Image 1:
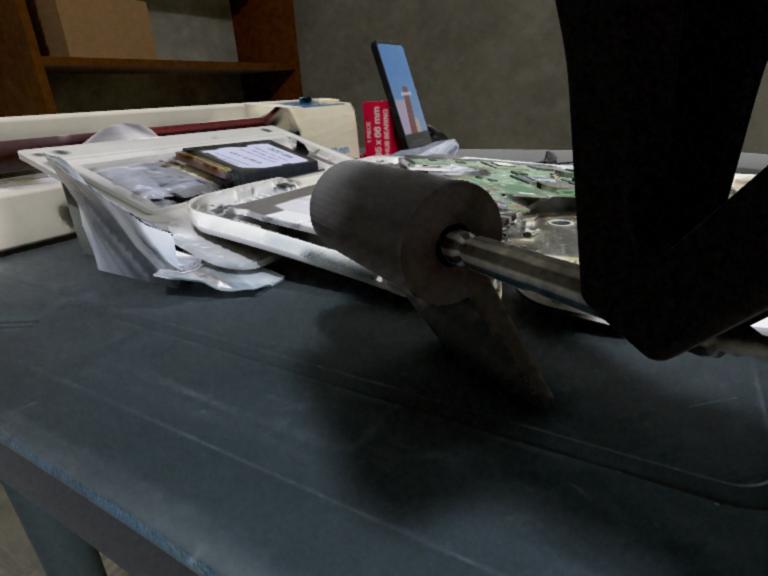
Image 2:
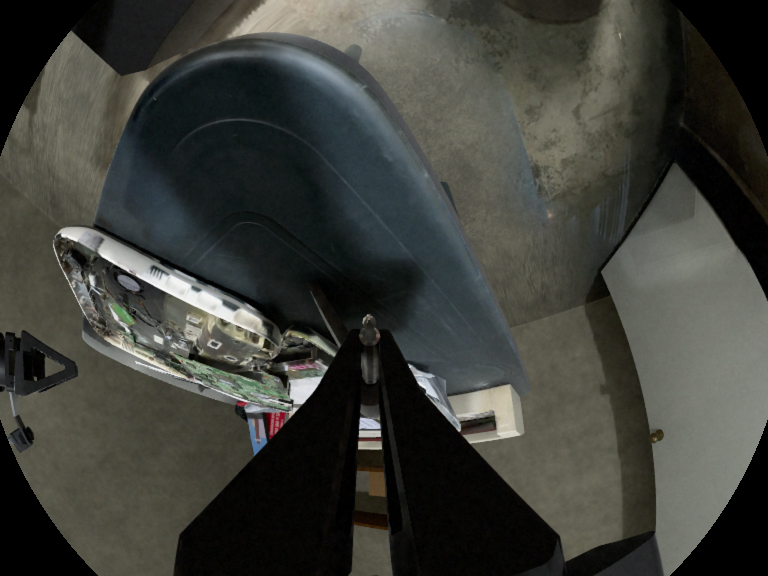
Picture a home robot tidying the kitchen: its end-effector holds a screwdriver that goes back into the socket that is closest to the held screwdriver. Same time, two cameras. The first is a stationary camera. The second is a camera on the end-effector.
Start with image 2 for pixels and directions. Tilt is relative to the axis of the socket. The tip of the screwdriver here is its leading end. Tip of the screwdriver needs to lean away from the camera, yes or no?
No

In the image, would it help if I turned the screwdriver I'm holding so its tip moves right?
Yes

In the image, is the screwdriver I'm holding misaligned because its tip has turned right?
No

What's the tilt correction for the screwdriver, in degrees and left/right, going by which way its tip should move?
3° right
